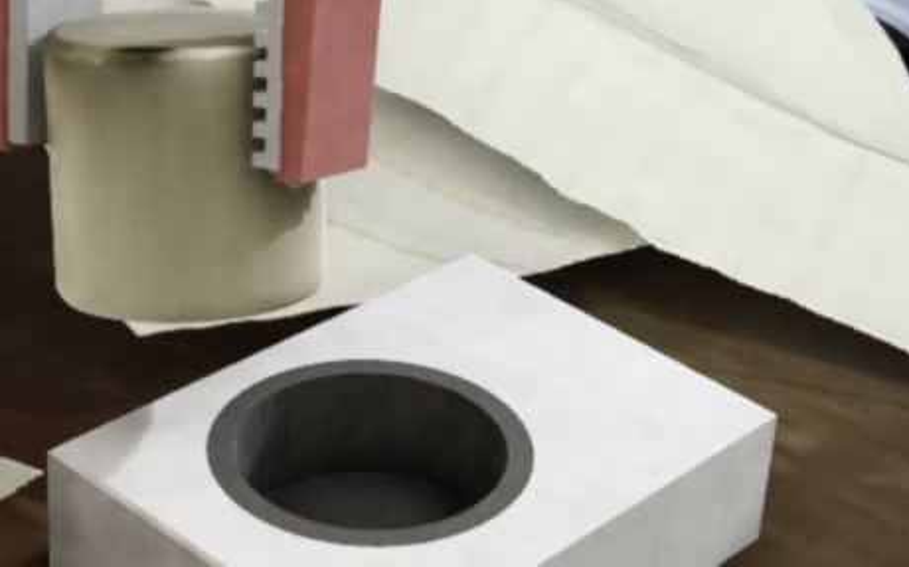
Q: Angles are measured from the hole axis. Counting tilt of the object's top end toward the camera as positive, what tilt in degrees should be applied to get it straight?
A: 14°
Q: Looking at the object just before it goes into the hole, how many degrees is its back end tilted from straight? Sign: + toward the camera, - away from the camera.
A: -14°
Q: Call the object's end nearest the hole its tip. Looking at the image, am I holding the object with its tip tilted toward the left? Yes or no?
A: No
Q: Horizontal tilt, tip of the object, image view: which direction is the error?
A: Right
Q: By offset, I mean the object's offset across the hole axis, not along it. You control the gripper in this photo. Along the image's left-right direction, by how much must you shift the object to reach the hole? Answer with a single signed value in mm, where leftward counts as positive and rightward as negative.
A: -25.9 mm
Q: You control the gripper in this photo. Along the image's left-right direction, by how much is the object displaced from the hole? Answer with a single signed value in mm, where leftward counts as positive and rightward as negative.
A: +25.9 mm
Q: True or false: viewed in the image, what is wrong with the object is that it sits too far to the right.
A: False
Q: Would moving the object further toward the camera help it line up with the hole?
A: Yes
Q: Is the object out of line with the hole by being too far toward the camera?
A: No
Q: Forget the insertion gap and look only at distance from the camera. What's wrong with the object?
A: Too far from the camera.
